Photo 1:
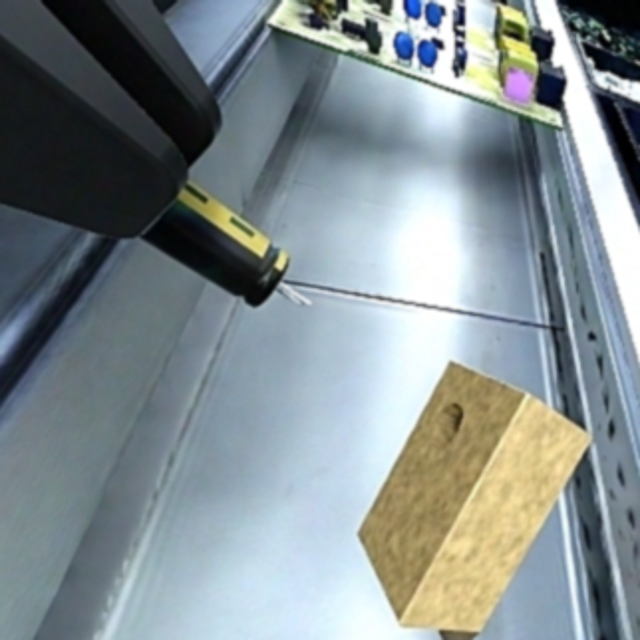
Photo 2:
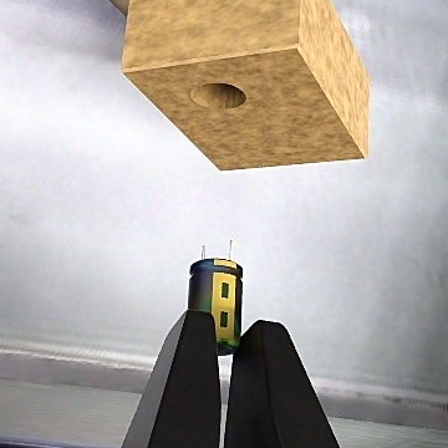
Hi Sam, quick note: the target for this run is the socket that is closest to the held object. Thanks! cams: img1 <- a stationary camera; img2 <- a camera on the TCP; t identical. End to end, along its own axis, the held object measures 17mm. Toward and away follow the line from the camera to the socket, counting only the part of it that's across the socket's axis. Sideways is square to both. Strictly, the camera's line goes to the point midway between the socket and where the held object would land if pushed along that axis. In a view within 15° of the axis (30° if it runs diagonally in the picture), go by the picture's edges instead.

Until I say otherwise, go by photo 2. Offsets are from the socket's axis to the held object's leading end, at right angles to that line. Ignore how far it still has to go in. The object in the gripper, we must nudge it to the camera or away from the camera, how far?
Away from the camera, 8 mm.

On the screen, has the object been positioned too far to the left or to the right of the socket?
It has been positioned too far to the right.

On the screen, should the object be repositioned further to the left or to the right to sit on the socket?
It should be repositioned further to the left.

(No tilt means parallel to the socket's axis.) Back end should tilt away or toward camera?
away

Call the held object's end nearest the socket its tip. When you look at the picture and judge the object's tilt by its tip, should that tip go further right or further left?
The tip should go further right.

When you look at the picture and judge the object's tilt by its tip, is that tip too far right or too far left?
The tip is too far left.
